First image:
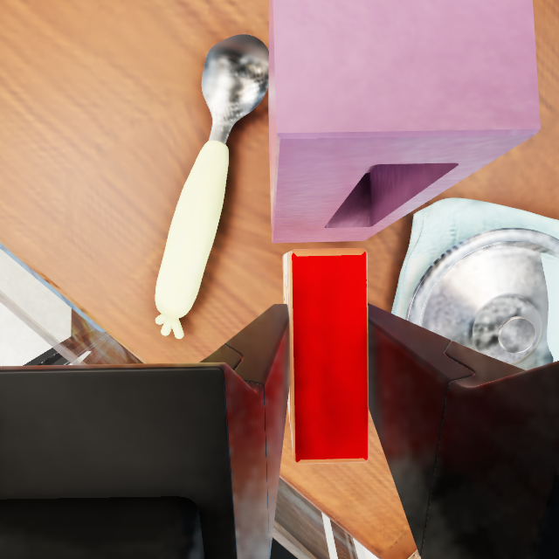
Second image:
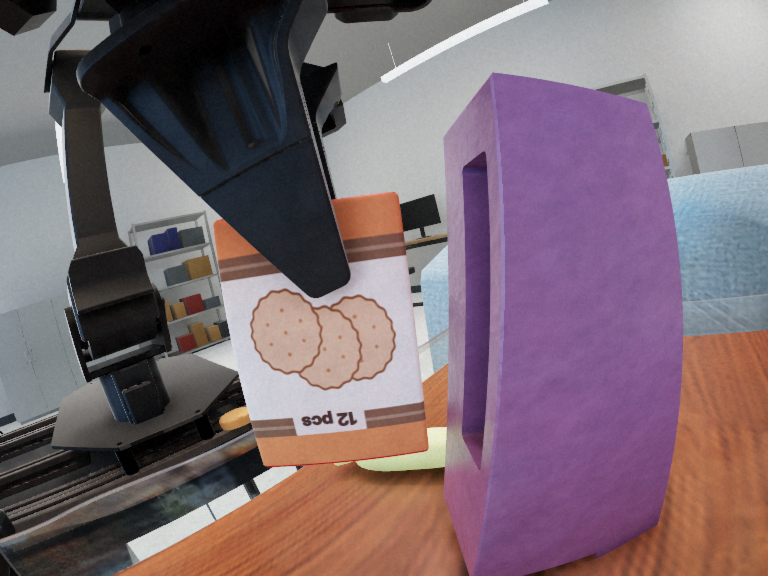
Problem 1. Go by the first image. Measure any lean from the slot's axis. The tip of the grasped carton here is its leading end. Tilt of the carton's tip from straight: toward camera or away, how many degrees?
Toward, 5.6°
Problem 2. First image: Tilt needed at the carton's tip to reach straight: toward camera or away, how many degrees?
Away, 5.6°
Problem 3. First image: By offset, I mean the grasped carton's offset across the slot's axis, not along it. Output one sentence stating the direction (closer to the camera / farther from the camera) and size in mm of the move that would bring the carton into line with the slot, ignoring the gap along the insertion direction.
Move it 2 mm closer to the camera.
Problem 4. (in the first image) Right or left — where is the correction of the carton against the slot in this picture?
Right
